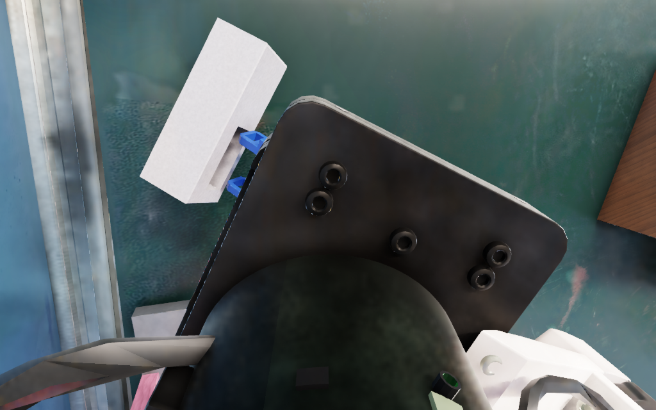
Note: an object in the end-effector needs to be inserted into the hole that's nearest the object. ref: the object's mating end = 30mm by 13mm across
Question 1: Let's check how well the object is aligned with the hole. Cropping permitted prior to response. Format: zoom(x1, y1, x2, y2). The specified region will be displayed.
zoom(190, 100, 310, 220)
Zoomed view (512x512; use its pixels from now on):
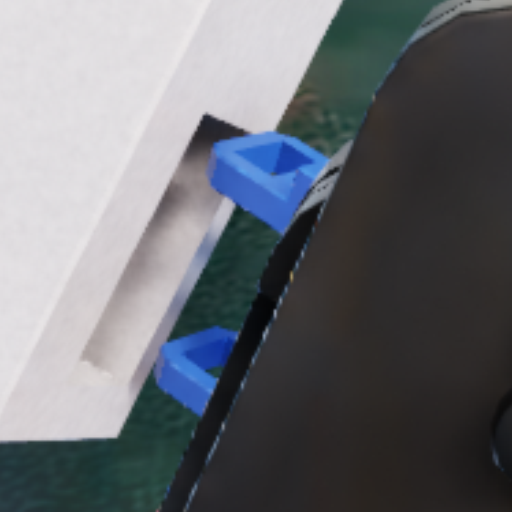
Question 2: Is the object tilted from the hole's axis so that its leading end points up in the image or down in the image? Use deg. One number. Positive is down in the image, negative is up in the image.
-3.9
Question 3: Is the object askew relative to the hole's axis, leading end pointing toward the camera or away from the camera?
Away
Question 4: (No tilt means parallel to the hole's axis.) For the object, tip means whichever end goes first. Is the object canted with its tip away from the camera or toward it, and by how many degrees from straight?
Tip away from the camera, 10.8°
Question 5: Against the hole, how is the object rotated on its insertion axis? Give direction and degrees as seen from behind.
Anticlockwise 24.5°
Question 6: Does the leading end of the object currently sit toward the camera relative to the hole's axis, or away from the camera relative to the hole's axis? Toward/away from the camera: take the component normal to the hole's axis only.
Away
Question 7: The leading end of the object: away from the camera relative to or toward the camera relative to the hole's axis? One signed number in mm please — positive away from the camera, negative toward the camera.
6.4
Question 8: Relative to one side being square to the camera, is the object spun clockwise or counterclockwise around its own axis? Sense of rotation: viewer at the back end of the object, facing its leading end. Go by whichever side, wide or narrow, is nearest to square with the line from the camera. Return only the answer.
Counterclockwise
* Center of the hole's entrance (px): (163, 256)
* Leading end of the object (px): (210, 252)
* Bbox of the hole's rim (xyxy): [65, 112, 256, 386]
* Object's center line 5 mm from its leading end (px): (242, 274)
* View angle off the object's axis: 58.2°
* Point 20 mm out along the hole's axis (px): (316, 343)
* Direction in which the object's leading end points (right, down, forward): [-0.79, -0.52, 0.32]
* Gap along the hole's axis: 1.9 mm
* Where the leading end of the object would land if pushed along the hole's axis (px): (195, 244)
